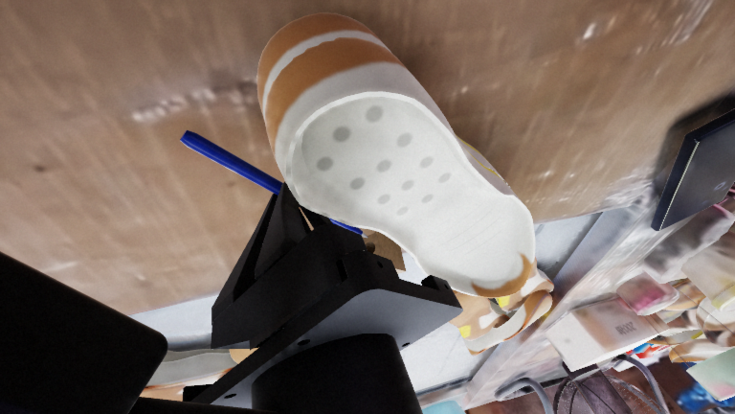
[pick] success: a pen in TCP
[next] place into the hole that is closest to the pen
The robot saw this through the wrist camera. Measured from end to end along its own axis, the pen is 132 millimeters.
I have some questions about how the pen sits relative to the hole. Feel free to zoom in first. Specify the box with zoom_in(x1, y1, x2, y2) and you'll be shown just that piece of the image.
zoom_in(310, 200, 410, 300)
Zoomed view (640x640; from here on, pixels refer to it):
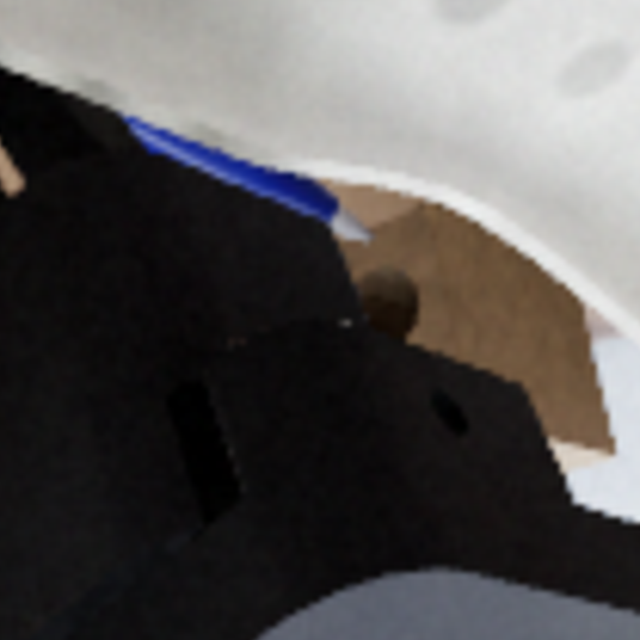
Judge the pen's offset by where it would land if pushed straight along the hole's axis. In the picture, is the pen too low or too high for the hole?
It's too high in the picture.
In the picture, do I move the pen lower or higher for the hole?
Move it lower in the picture.
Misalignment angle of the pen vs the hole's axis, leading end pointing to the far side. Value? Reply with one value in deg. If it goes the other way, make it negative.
-14
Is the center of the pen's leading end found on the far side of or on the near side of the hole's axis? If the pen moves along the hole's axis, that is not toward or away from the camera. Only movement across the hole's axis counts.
far side
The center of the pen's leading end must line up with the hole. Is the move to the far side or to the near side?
near side
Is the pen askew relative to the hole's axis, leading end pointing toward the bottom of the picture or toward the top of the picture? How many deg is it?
7 degrees down
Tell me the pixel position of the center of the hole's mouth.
(382, 308)
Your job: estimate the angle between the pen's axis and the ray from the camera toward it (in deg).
49
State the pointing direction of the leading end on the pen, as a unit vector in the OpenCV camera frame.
[0.67, 0.43, 0.61]
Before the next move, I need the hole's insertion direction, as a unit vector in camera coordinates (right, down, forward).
[0.54, 0.28, 0.79]
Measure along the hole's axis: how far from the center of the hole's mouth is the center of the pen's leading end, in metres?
0.0023 m
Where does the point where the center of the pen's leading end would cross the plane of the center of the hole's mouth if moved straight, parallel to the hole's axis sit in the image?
(379, 241)
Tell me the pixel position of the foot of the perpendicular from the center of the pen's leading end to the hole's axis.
(372, 305)
